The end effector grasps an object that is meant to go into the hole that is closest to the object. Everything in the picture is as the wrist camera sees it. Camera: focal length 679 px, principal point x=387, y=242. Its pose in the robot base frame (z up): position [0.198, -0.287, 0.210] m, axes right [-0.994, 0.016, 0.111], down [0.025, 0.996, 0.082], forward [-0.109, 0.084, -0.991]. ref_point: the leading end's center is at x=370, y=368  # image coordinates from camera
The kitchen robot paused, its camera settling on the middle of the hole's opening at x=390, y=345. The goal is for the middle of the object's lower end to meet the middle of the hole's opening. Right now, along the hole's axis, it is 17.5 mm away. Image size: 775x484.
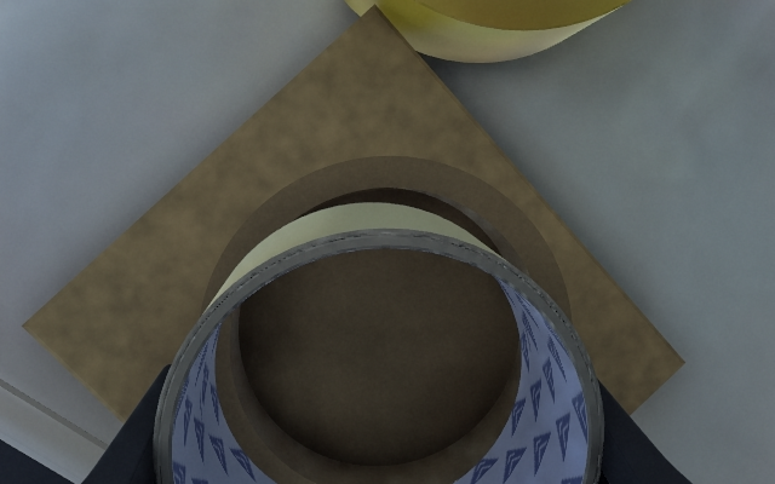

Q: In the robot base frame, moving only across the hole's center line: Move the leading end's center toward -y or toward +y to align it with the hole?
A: -y

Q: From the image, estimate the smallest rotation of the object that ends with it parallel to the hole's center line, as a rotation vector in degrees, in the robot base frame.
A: [5, -2, 0]

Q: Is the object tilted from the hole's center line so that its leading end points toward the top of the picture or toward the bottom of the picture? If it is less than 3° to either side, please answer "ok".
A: Up

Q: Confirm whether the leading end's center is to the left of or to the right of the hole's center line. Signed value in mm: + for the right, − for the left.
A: -7

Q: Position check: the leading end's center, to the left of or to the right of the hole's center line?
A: Left

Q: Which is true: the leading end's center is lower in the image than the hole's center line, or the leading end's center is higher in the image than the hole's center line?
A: Lower

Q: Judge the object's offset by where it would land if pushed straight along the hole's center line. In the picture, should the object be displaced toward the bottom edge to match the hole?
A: No

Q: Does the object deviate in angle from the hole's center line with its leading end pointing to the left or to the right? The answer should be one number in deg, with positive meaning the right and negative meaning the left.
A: +2

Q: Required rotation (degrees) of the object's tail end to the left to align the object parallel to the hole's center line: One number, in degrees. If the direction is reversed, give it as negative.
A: -2

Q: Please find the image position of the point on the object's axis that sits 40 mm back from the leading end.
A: x=382, y=440

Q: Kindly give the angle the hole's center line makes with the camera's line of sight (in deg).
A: 15°

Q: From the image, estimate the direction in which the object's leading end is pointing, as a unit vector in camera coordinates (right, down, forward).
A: [-0.08, -0.16, 0.98]

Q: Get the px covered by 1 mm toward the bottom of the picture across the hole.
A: 3.6

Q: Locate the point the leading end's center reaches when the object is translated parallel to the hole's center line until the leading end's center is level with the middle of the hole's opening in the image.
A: x=365, y=351

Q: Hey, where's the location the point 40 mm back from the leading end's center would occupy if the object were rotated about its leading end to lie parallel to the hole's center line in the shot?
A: x=389, y=424

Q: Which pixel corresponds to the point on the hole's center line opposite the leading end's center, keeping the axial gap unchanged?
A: x=398, y=362
